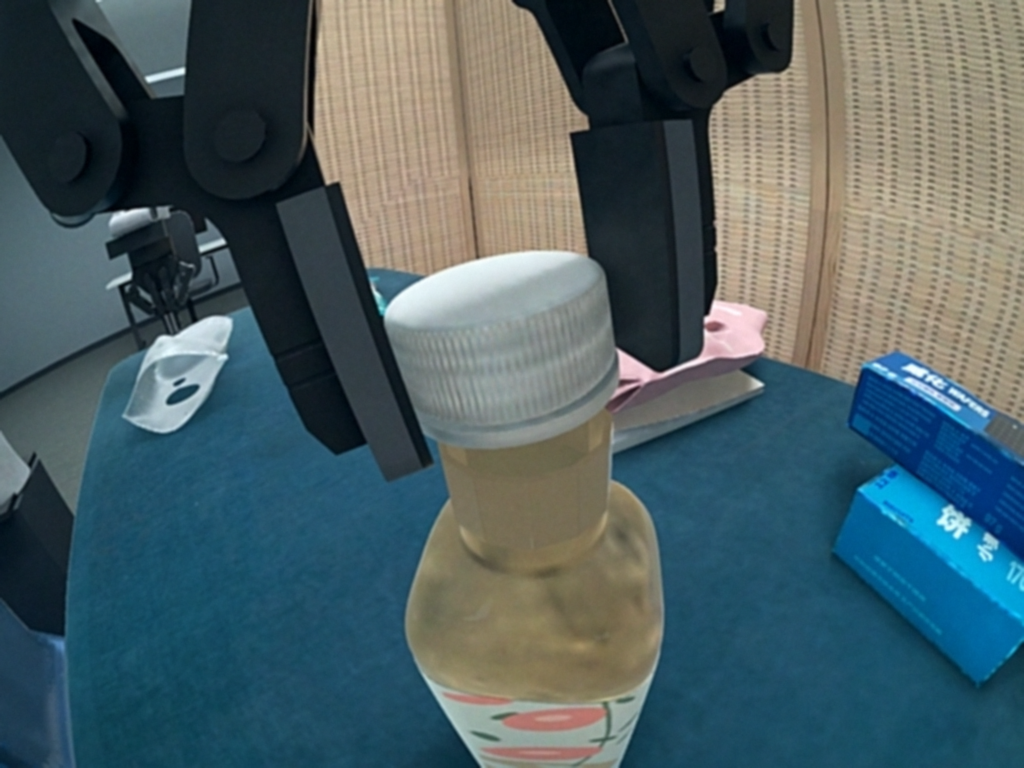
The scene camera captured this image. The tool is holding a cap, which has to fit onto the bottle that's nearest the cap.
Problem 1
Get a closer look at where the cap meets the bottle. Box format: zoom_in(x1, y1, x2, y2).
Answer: zoom_in(370, 210, 760, 600)
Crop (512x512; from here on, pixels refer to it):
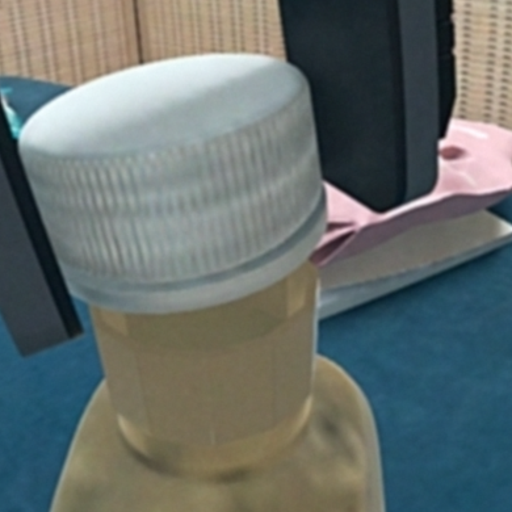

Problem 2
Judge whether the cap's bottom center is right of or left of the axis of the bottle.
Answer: left

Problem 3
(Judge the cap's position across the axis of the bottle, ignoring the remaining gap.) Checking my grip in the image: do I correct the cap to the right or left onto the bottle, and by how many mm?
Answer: Right, 1.1 mm

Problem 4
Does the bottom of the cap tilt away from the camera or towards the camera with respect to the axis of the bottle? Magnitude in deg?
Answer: away, 2.0°

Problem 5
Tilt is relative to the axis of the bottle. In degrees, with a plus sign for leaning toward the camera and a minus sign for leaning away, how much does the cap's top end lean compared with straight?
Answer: +2.0°

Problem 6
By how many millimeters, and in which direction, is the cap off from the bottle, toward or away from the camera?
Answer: 2.9 mm away from the camera

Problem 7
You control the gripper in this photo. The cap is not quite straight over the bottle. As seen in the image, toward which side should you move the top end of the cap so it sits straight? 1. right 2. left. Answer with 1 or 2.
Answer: 1

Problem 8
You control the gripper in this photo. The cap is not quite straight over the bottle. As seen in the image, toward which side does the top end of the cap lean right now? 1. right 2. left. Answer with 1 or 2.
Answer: 2

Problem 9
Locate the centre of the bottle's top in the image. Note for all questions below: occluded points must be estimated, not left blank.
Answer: (201, 282)

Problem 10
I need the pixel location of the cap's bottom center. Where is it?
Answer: (187, 224)

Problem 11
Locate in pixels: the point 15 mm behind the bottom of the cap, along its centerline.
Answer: (165, 121)

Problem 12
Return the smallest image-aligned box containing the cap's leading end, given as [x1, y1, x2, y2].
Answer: [53, 162, 327, 314]

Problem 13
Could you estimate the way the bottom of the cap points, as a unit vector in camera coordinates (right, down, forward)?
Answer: [0.19, 0.85, 0.50]

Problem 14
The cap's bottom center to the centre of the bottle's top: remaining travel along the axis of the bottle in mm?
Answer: 7.5 mm

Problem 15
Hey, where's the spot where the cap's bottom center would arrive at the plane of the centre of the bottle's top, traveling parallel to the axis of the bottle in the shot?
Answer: (192, 271)

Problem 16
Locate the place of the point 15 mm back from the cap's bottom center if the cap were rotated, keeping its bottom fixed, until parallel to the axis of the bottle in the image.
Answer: (176, 118)
